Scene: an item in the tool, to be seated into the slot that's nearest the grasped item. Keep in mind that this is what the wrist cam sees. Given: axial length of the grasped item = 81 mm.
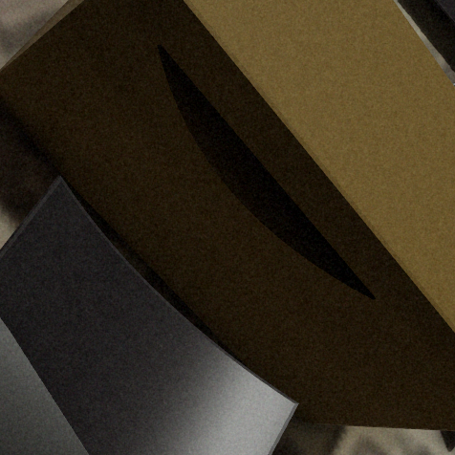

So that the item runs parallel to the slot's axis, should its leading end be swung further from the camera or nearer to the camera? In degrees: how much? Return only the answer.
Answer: 2.7 degrees further
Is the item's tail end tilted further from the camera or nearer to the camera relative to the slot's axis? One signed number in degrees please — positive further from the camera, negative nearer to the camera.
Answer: 2.7
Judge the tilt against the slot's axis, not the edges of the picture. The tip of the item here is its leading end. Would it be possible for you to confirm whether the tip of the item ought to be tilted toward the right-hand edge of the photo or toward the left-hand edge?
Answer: It ought to be tilted toward the right-hand edge.
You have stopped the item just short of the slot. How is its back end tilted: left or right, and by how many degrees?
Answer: Right, 1.6°
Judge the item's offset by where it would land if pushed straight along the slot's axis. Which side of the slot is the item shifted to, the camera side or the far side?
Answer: The camera side, 1.8 mm.
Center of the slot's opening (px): [254, 187]
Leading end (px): [176, 299]
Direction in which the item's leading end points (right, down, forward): [0.52, -0.76, 0.39]
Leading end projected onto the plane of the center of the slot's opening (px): [258, 182]
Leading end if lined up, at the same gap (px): [173, 304]
